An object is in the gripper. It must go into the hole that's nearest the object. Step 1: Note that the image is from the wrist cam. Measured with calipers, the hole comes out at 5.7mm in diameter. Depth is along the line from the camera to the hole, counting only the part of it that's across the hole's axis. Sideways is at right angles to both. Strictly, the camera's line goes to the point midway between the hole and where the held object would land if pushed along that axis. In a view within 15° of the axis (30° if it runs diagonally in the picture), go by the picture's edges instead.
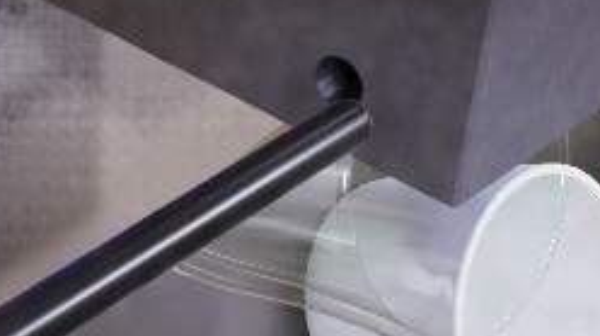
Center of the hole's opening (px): [338, 82]
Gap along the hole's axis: 8.1 mm
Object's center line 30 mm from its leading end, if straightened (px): [124, 260]
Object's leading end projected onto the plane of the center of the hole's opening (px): [414, 82]

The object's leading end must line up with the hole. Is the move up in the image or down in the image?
Up

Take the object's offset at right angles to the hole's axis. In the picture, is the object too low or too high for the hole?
It's too low in the picture.

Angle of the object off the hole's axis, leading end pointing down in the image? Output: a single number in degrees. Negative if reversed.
-1

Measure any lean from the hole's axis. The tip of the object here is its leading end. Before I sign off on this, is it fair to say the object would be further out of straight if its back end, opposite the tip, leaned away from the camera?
Yes

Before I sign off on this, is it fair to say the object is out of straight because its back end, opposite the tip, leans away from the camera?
Yes

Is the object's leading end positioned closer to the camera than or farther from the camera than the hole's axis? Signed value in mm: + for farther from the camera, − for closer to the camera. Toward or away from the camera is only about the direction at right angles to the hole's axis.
-8.1

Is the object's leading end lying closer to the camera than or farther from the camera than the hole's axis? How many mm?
Closer, 8.1 mm
